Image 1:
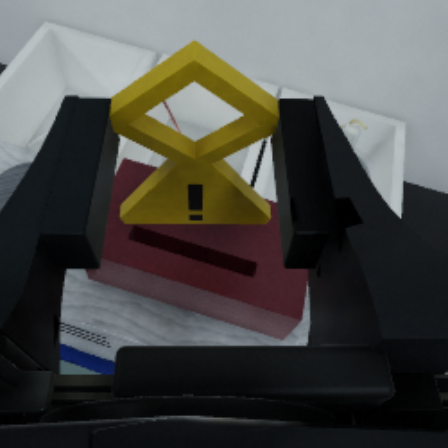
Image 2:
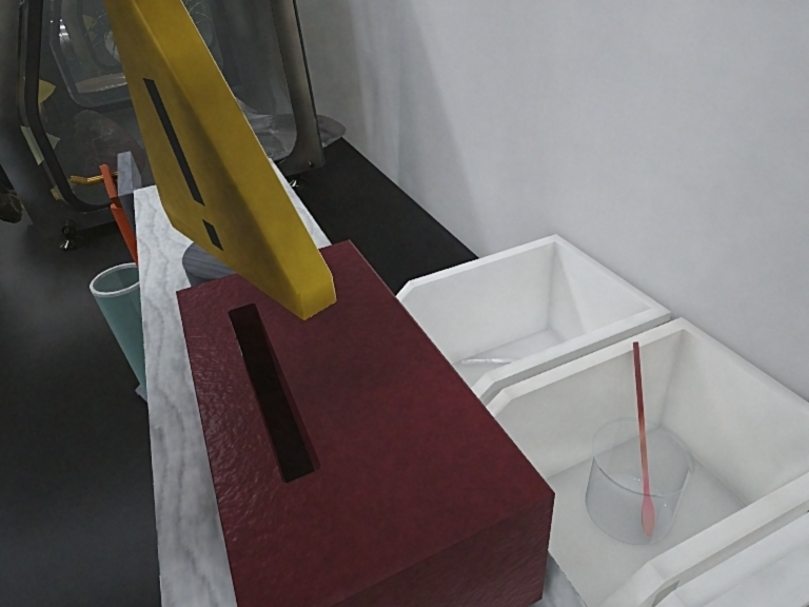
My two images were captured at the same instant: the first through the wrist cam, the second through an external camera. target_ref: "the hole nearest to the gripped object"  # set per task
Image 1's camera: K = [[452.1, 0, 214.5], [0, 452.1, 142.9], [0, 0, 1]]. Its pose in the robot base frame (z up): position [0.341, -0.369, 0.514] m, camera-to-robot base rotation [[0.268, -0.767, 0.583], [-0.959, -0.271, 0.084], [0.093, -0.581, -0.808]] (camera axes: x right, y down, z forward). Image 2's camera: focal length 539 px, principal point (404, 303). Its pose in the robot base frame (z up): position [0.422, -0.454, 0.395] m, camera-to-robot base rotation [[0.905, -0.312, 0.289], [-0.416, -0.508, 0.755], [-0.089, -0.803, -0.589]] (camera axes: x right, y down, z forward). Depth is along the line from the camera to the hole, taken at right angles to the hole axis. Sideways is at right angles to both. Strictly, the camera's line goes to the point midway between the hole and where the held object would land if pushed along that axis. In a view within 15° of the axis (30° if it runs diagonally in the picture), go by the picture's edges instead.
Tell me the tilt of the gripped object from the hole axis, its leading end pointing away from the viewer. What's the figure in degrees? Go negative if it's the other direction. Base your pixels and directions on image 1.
3
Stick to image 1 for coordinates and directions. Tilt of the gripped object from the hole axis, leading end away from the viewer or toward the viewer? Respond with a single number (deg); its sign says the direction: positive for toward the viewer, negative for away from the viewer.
-3
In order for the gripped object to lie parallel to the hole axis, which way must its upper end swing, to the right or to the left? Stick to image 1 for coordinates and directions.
right
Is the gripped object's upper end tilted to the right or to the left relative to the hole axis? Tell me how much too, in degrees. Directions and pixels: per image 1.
left, 3 degrees
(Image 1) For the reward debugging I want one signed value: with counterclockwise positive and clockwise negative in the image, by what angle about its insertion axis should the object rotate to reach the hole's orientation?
-16°
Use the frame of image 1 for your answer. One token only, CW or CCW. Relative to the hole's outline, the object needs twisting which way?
CW
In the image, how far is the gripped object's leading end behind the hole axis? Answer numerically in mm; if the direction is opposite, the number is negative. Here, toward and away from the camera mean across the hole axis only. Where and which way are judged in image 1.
2.7
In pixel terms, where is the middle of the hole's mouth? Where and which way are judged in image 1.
(192, 251)
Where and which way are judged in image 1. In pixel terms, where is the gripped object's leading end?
(195, 216)
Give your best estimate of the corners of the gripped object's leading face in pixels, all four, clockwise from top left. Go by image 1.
(125, 209), (266, 209), (267, 224), (123, 224)
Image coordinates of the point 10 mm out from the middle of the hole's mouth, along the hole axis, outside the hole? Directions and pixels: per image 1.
(193, 242)
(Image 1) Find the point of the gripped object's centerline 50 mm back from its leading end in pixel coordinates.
(195, 155)
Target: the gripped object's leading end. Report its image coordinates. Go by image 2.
(241, 259)
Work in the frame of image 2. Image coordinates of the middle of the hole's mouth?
(266, 375)
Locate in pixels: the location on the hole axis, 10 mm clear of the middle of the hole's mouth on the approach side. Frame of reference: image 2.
(255, 342)
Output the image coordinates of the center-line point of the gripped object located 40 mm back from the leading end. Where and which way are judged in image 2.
(158, 46)
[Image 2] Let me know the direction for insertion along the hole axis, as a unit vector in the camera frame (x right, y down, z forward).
[0.09, 0.80, 0.59]
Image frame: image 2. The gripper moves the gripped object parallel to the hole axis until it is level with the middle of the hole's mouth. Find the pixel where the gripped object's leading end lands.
(276, 369)
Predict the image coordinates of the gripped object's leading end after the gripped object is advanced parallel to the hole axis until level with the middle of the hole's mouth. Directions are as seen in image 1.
(192, 245)
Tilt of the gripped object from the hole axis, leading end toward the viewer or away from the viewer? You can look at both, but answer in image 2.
toward
